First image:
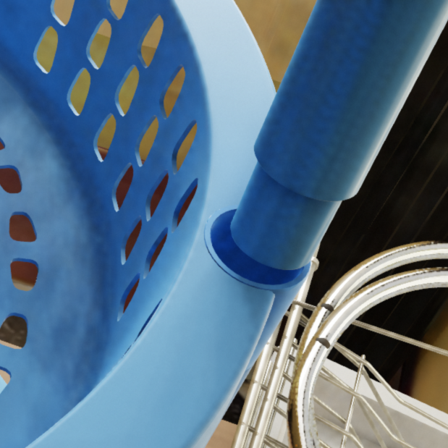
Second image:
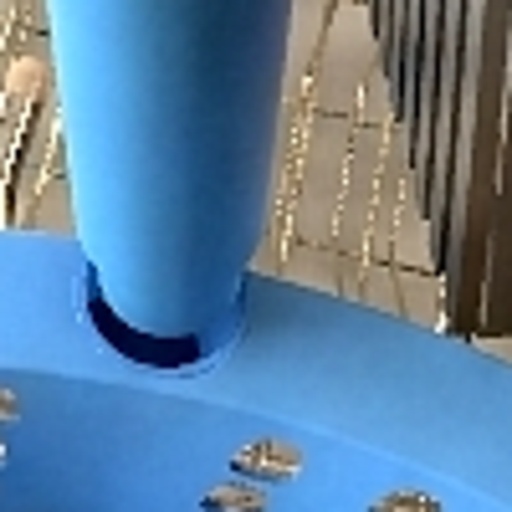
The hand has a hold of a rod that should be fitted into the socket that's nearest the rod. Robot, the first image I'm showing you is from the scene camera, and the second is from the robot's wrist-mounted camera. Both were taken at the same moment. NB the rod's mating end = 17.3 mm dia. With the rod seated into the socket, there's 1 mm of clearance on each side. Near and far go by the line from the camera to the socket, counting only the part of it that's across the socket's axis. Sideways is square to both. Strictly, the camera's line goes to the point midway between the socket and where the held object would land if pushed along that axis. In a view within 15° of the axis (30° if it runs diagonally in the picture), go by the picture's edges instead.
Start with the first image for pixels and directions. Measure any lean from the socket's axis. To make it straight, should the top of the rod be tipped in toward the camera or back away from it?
It should be tipped 10 degrees in toward the camera.

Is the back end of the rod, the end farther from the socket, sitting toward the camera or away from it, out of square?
Away from it

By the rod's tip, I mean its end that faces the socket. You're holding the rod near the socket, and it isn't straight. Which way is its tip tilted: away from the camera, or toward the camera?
toward

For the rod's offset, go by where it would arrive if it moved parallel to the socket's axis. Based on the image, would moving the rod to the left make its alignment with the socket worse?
No

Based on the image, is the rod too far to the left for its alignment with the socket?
No

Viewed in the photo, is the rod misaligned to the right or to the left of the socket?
Right
